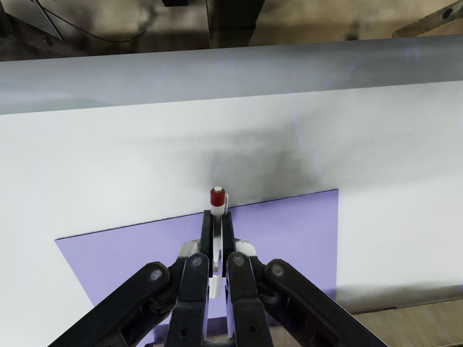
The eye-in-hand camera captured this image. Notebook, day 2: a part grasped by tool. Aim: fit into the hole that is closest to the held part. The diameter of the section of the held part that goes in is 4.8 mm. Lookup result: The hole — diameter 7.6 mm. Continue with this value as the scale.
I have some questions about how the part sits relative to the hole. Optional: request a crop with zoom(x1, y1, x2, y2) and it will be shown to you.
zoom(150, 210, 250, 310)
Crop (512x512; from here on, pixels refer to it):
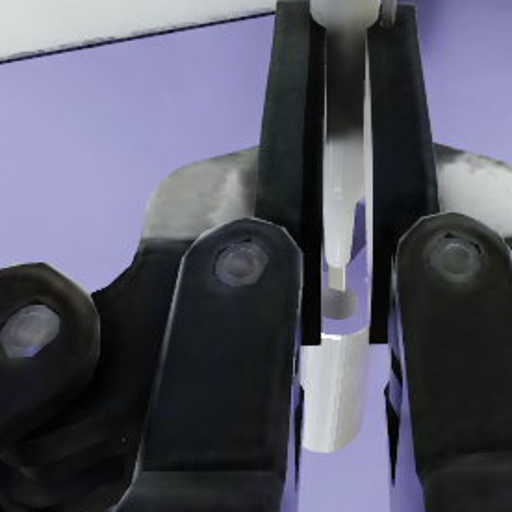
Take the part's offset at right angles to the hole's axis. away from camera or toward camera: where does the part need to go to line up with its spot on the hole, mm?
away from camera, 5.9 mm
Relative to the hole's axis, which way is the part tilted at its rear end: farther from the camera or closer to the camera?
Closer
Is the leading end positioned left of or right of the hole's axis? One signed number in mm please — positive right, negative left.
-0.2
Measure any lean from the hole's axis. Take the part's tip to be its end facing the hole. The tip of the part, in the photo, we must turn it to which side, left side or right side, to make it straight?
left
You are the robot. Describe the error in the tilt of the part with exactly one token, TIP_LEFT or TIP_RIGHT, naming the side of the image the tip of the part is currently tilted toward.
TIP_RIGHT
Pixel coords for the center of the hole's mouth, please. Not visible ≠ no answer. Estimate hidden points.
(336, 302)
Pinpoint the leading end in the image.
(337, 286)
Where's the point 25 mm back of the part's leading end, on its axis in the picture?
(340, 184)
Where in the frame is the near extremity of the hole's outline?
(334, 319)
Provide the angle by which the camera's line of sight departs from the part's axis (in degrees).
34
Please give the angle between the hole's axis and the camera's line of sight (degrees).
44
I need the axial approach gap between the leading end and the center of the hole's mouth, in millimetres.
9.3
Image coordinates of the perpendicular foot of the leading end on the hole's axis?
(341, 260)
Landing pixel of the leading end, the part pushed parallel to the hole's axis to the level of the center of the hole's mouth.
(332, 329)
